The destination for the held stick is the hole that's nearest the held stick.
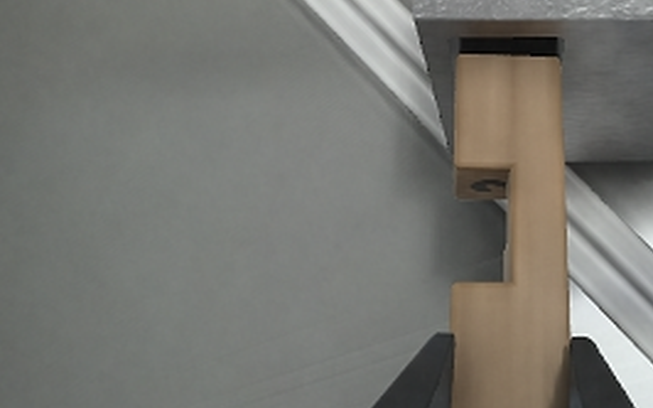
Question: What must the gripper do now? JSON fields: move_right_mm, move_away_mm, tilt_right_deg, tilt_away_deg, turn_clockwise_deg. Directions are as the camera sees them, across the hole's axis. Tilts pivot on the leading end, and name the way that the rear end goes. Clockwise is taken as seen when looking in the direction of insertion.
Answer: {"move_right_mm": 0.3, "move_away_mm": -0.4, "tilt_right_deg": 0, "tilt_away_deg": -1, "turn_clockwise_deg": -6}
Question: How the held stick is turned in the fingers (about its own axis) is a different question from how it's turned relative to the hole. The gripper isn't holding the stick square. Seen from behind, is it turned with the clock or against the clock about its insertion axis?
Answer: It's turned with the clock.
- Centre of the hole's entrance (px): [507, 65]
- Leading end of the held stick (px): [505, 77]
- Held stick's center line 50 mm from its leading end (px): [506, 350]
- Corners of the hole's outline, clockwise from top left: [446, 37], [564, 37], [559, 90], [457, 90]
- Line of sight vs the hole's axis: 61°
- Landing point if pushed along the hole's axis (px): [505, 66]
